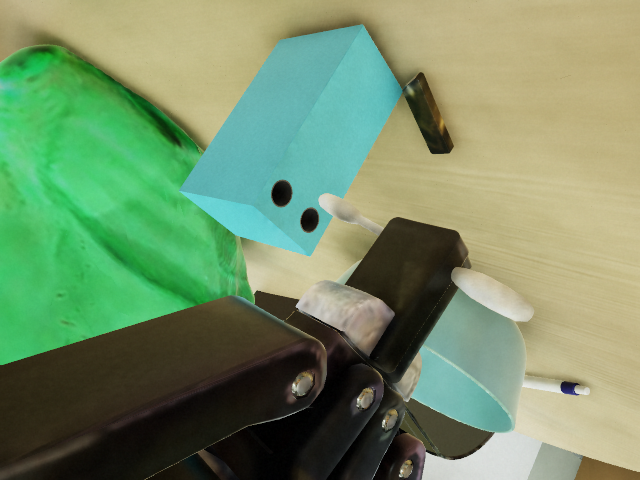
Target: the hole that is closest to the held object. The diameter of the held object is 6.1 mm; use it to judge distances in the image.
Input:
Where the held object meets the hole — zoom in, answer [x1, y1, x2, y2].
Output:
[210, 80, 420, 290]
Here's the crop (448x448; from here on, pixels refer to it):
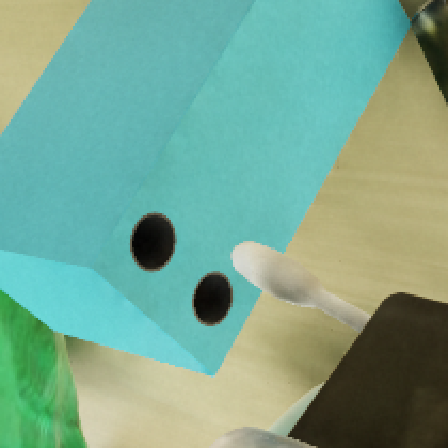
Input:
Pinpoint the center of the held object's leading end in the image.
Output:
(238, 252)
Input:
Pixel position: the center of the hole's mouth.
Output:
(153, 242)
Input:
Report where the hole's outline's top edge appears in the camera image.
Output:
(157, 215)
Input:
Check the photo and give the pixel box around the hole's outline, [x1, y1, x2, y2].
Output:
[132, 215, 174, 269]
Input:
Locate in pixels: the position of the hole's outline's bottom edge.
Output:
(149, 269)
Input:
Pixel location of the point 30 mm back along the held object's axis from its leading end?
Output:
(355, 318)
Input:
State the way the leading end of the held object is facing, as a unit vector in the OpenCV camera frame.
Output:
[-0.52, -0.36, 0.77]
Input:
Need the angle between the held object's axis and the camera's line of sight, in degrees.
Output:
37.0°
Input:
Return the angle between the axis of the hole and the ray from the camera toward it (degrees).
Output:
40.0°
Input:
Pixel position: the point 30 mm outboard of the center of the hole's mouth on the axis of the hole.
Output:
(272, 261)
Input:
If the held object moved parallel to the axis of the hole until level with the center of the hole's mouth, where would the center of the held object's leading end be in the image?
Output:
(128, 235)
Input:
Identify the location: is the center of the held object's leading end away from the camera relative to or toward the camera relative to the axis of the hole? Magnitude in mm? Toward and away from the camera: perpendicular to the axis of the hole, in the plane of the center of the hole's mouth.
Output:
toward, 6.0 mm
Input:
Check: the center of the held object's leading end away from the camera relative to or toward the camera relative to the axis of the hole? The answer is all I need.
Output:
toward
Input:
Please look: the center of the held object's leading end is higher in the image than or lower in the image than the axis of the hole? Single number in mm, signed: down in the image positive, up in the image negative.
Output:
-0.5
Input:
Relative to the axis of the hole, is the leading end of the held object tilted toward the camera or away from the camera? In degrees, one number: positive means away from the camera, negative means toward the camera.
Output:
+9.4
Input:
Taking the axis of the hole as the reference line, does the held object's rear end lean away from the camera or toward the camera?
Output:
toward
